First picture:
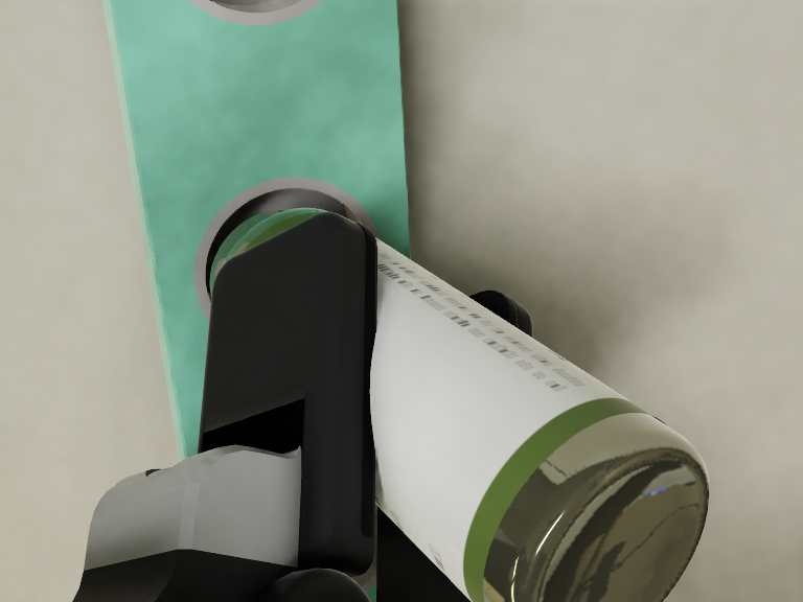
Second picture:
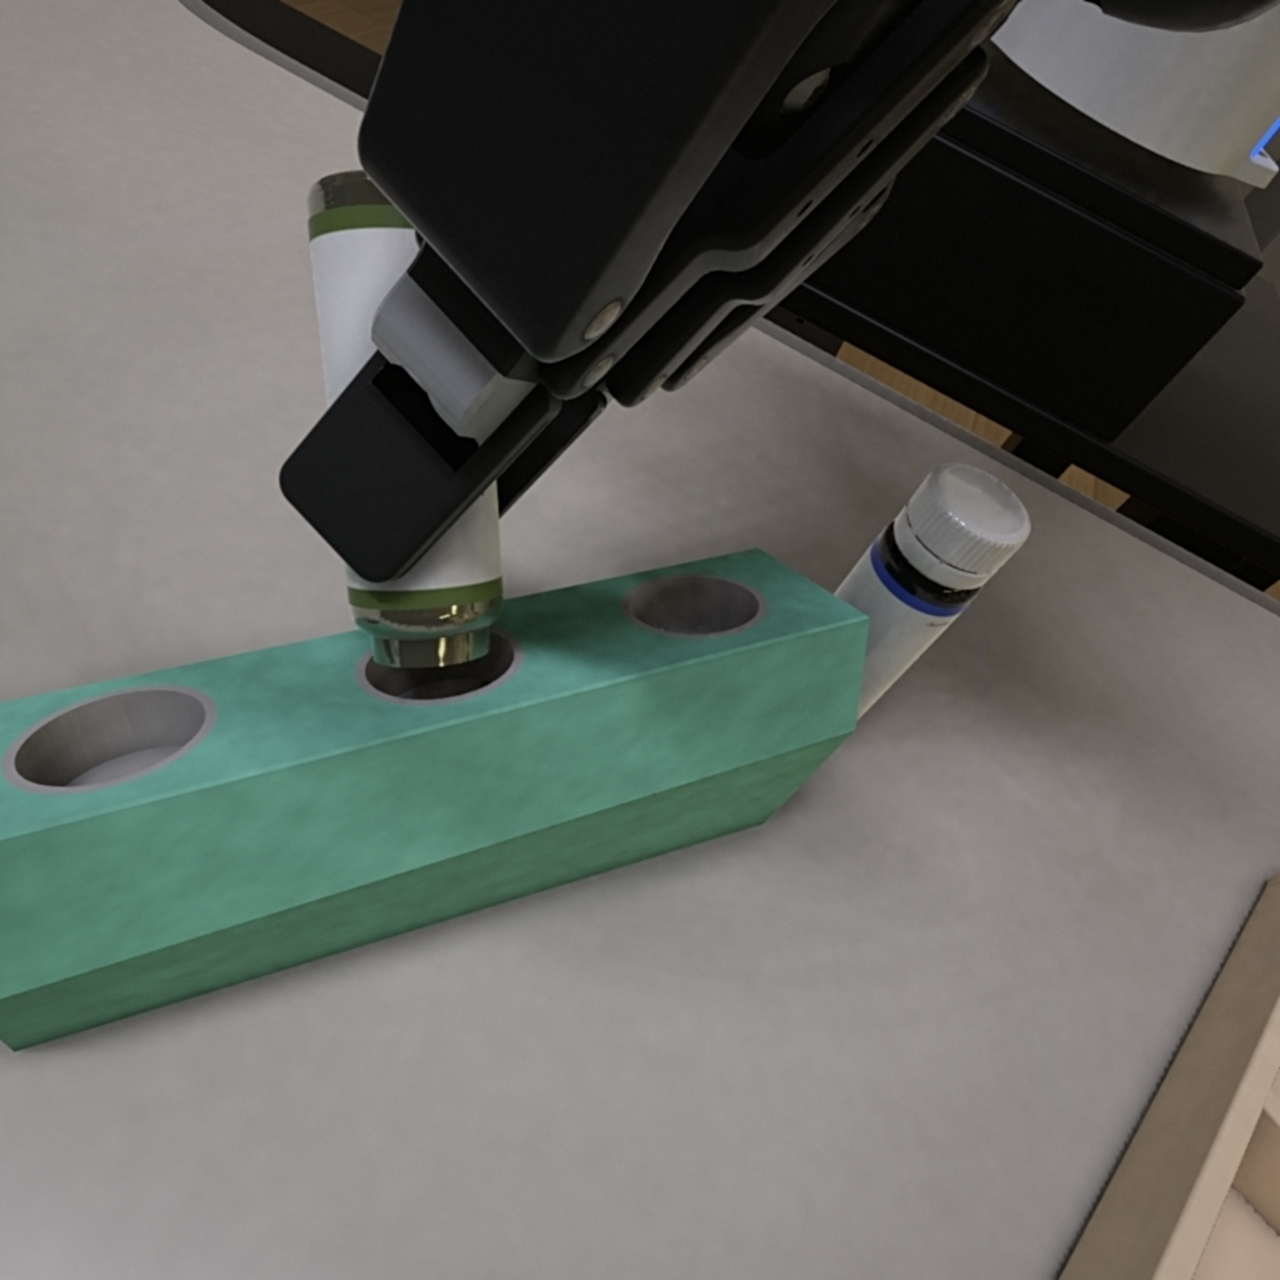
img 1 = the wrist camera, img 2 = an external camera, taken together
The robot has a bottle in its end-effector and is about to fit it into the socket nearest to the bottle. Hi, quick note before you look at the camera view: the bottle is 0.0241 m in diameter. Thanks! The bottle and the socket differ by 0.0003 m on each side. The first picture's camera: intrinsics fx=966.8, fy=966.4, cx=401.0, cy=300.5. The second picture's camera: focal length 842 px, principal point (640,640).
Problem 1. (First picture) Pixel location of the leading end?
(270,272)
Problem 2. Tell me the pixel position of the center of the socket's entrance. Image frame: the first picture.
(291,271)
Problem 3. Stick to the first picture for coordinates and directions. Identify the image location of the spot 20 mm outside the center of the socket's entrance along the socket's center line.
(326,322)
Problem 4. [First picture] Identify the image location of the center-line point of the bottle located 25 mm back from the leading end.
(364,348)
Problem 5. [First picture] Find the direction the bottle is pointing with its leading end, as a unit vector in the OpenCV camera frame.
[-0.55, -0.39, 0.74]
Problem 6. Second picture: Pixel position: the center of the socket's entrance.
(440,660)
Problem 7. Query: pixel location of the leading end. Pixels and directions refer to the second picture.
(432,653)
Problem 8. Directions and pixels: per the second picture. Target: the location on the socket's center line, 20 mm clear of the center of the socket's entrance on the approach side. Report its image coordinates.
(424,550)
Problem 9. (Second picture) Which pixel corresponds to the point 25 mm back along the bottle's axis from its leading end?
(418,497)
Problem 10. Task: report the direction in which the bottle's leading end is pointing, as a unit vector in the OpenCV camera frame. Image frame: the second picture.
[0.03, 0.97, 0.22]
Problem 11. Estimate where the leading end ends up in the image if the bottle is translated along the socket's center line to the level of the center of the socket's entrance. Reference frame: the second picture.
(435,672)
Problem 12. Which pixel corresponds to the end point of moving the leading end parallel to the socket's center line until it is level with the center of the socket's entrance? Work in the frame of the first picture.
(265,263)
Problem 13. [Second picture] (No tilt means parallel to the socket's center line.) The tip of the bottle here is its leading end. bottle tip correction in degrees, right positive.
3
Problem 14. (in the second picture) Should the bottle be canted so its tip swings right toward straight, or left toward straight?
Right
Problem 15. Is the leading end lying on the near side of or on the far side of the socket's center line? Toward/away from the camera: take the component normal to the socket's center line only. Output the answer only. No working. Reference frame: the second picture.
Near side
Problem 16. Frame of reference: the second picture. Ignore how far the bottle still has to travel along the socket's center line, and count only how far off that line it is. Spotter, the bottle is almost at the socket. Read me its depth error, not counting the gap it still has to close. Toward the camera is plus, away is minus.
+3.9 mm
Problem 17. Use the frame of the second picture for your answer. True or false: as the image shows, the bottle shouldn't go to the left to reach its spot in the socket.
True
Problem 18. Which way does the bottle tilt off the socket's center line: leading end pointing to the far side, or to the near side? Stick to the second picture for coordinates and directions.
Near side
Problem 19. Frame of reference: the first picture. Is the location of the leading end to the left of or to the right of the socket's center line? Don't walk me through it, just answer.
Left
